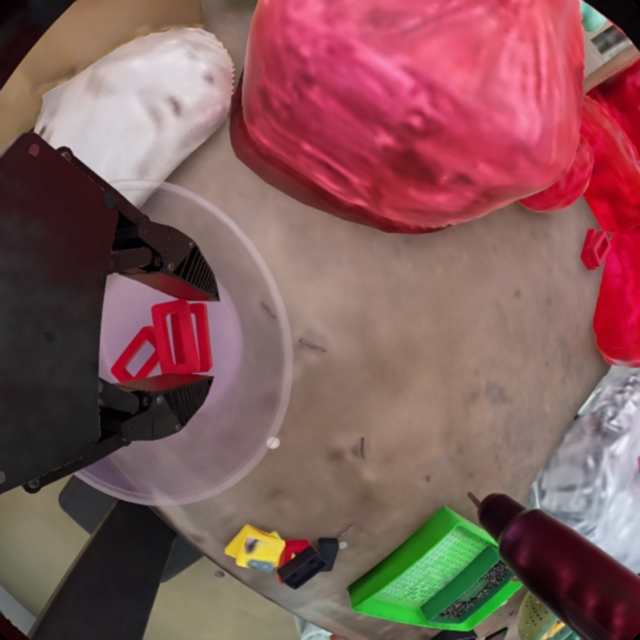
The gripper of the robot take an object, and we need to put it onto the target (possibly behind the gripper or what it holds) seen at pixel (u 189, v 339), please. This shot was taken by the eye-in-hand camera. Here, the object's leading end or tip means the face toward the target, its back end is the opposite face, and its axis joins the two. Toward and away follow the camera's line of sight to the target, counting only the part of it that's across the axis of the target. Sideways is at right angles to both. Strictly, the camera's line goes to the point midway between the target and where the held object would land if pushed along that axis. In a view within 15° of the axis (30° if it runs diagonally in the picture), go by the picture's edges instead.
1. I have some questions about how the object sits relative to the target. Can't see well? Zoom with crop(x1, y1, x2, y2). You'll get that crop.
crop(130, 260, 260, 390)
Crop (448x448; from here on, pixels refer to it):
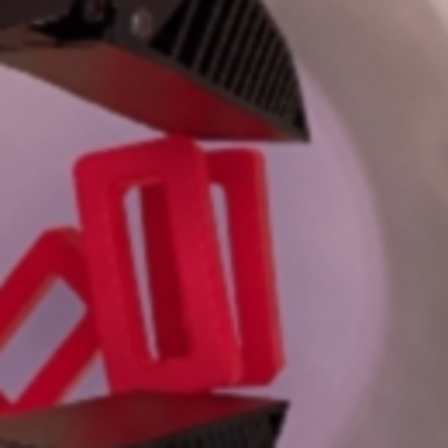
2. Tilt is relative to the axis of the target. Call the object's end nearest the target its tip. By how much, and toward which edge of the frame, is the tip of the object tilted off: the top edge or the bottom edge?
7° toward the bottom edge
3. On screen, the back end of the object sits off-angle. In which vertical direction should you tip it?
Down
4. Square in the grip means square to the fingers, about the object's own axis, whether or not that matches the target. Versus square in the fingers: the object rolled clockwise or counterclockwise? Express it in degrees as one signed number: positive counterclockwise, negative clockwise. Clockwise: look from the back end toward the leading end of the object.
15
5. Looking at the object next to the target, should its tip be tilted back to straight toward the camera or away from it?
Its tip should be tilted back toward the camera.
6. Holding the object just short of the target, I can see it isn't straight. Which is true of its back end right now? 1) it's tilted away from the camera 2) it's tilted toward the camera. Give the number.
2
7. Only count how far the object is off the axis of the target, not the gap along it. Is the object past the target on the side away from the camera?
Yes
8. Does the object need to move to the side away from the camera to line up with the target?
No
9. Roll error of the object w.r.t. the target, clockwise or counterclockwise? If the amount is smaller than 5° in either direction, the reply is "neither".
counterclockwise
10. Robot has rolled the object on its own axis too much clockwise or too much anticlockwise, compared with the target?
anticlockwise
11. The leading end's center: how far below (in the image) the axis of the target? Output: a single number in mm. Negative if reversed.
-3.2
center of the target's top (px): (203, 272)
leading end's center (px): (164, 271)
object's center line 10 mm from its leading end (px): (148, 269)
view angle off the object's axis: 17°
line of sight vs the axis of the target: 17°
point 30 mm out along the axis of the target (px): (154, 295)
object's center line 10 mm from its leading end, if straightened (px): (147, 278)
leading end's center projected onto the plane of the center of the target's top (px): (170, 268)
